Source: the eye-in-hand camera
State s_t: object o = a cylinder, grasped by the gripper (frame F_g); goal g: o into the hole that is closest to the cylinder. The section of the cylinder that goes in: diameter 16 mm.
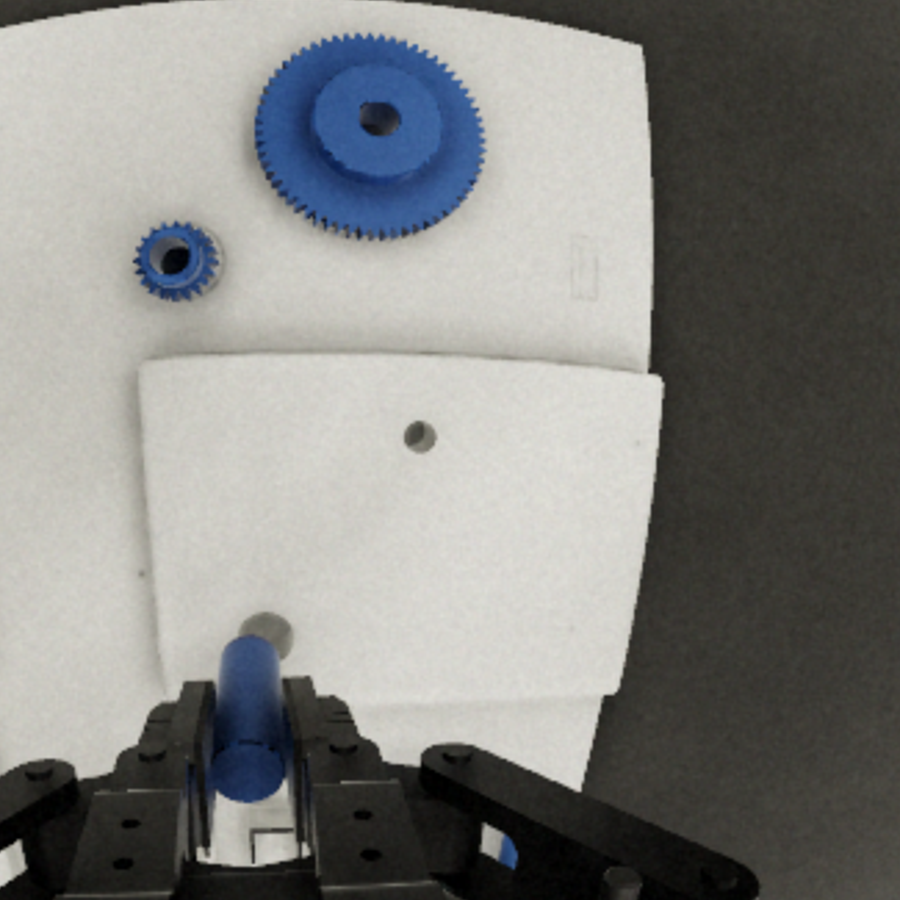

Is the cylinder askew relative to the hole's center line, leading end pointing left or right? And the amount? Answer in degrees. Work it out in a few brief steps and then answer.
Leading end at [249, 661]
30 mm back along its center line: [248, 721]
If it were straight, that would be at [247, 719]
The difference has a component of 0.8 px right
At about 4.39 px/mm, that's 0.8 / 4.39 = 0.2 mm
Its back end leans asin(0.2 / 30) = 0° that way
Final answer: 0 deg

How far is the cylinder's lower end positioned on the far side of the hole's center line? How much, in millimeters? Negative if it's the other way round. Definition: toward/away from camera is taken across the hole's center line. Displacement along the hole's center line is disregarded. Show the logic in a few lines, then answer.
Leading end at [249, 661], hole at [265, 639]
Gap along the axis ≈ 20.9 mm
Pushed straight in, it lands at [251, 629]
Its miss has a component of 9.0 px closer to the camera
Scale that way ≈ 3.11 px/mm
Offset = 9.0 / 3.11 = 2.9 mm
Final answer: -2.9
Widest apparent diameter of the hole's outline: 57 px
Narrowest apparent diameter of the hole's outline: 51 px
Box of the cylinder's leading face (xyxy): [220, 634, 279, 687]
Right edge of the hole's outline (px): [294, 639]
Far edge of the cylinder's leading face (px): [249, 687]
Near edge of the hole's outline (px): [266, 612]
